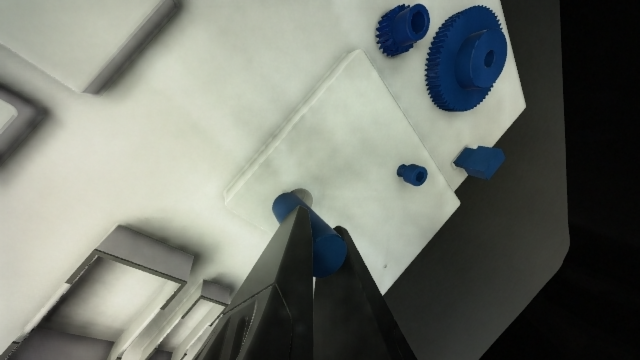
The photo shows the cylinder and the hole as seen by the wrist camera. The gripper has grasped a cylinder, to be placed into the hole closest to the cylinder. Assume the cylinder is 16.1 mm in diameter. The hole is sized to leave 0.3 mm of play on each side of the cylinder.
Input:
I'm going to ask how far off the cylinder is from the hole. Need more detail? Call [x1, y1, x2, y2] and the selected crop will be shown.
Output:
[200, 170, 350, 320]
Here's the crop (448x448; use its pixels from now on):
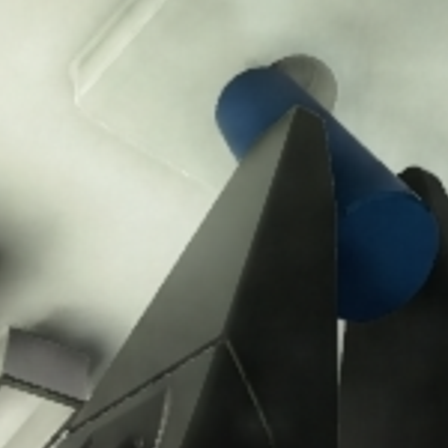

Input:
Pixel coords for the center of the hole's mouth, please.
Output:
(295, 97)

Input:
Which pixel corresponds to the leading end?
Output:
(259, 108)

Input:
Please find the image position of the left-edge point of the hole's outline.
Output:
(251, 104)

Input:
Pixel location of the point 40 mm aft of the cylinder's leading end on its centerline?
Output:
(346, 218)

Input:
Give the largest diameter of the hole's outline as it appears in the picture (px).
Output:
90 px

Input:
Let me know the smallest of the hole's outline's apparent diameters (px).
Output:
77 px

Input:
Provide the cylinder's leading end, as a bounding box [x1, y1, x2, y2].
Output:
[214, 65, 301, 150]

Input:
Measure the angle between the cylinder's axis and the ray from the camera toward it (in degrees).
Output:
26°

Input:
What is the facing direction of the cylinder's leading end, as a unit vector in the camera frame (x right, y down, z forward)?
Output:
[-0.41, -0.23, 0.88]

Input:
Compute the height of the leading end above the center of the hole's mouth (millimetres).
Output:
2.8 mm

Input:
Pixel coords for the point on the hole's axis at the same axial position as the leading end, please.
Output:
(299, 103)

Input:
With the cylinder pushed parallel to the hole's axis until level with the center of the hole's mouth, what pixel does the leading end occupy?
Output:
(255, 102)

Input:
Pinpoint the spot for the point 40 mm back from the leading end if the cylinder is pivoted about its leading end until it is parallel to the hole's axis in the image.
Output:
(333, 241)

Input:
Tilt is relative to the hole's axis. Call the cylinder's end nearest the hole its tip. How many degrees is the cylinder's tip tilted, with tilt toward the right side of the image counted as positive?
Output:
-3°

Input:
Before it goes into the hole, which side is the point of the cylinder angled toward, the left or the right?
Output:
It's angled toward the left.

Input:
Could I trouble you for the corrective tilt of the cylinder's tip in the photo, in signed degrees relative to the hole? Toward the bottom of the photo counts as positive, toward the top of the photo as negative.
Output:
-4°

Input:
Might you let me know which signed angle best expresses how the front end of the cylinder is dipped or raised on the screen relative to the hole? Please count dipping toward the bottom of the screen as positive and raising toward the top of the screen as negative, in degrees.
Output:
+4°
